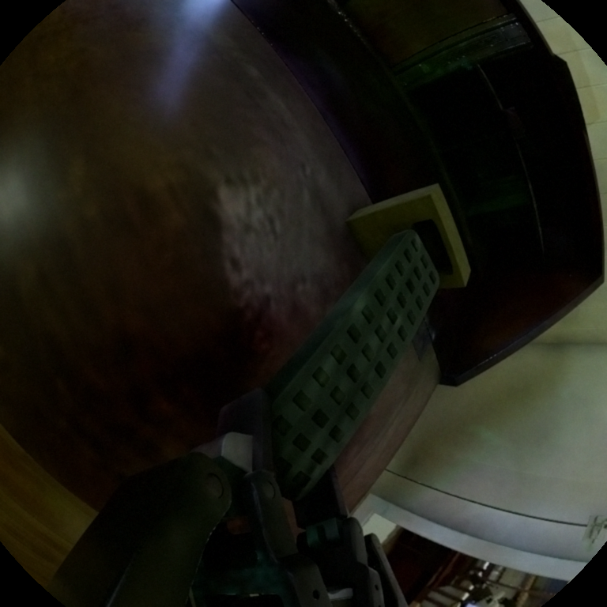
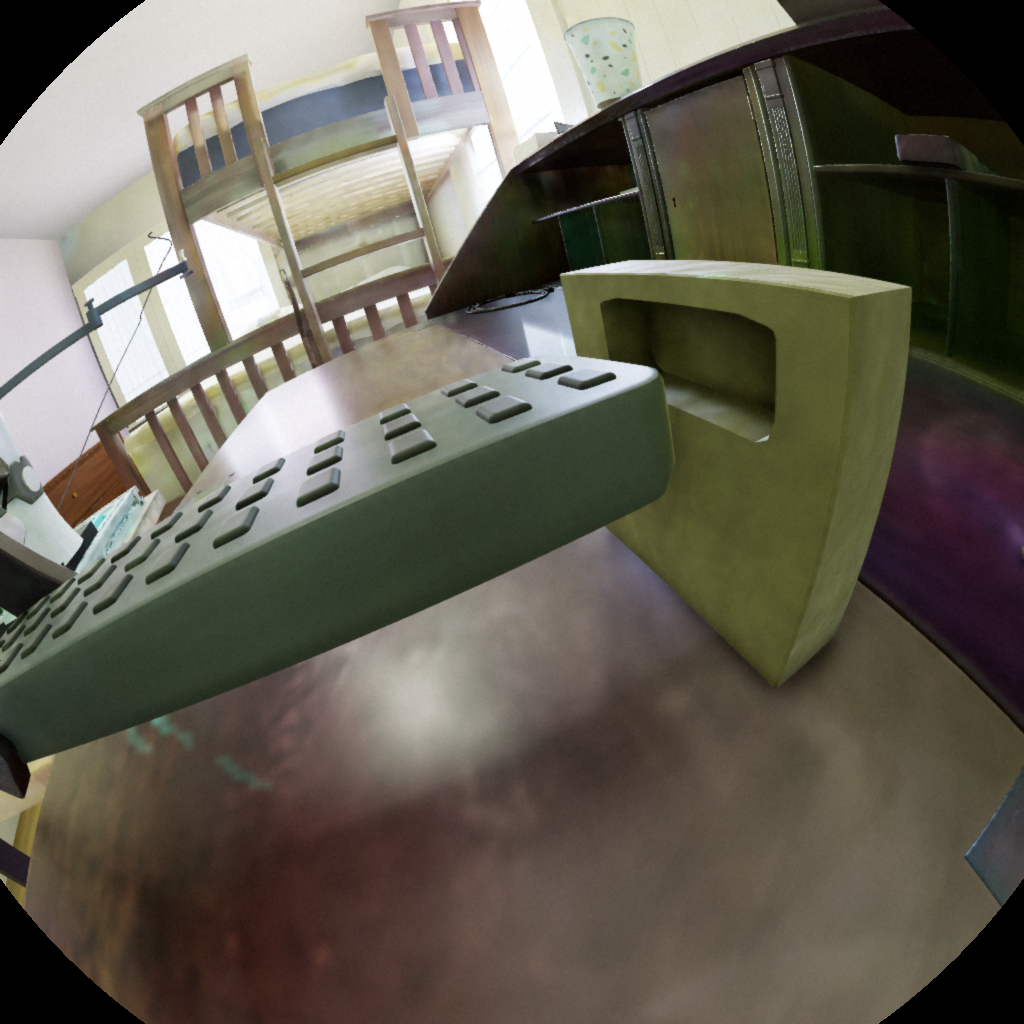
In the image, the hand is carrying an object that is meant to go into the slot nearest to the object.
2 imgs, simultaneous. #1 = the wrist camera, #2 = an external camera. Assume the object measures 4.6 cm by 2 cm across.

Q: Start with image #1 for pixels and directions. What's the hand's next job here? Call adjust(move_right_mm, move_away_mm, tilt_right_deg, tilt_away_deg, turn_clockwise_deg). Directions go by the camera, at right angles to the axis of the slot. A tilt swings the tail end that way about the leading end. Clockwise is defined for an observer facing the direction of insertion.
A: adjust(6.8, -1.6, 0, 0, 6)
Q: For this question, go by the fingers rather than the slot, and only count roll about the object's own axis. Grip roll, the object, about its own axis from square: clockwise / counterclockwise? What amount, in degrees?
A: 7° counterclockwise
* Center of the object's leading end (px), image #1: (418, 256)
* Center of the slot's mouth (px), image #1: (432, 249)
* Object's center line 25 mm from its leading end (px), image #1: (405, 277)
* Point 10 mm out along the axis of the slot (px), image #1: (428, 256)
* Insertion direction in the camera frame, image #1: [0.60, -0.65, 0.46]
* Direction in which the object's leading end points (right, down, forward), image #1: [0.61, -0.65, 0.46]
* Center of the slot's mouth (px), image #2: (674, 357)
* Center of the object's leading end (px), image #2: (608, 402)
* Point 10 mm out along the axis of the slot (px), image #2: (631, 371)
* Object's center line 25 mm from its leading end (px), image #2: (482, 451)
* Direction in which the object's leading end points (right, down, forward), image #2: [0.90, -0.40, 0.18]
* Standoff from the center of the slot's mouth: 13 mm
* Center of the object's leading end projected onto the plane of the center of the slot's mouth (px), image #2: (664, 382)
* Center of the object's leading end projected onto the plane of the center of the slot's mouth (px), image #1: (424, 246)
